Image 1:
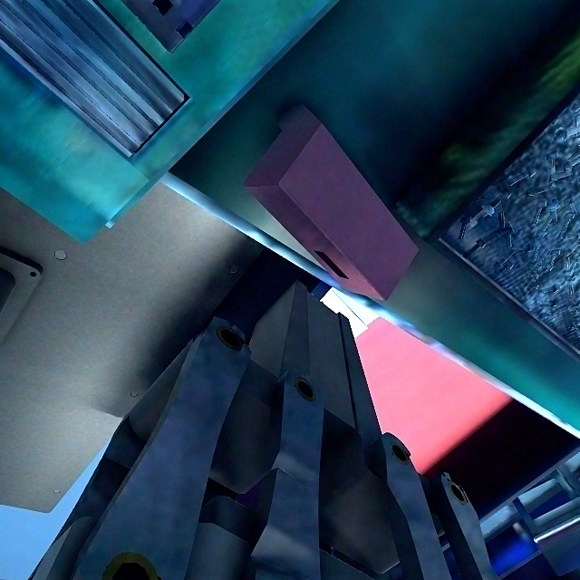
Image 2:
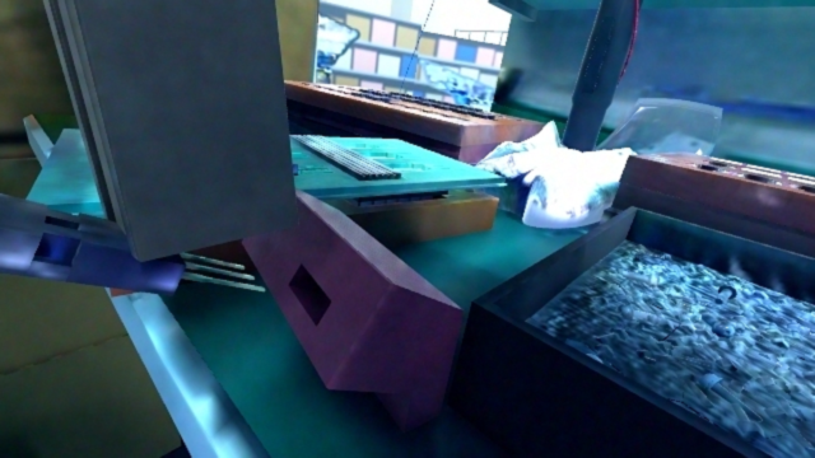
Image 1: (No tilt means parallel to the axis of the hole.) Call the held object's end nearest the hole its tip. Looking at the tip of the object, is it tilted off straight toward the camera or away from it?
Toward
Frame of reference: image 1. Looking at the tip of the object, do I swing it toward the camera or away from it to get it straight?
Away
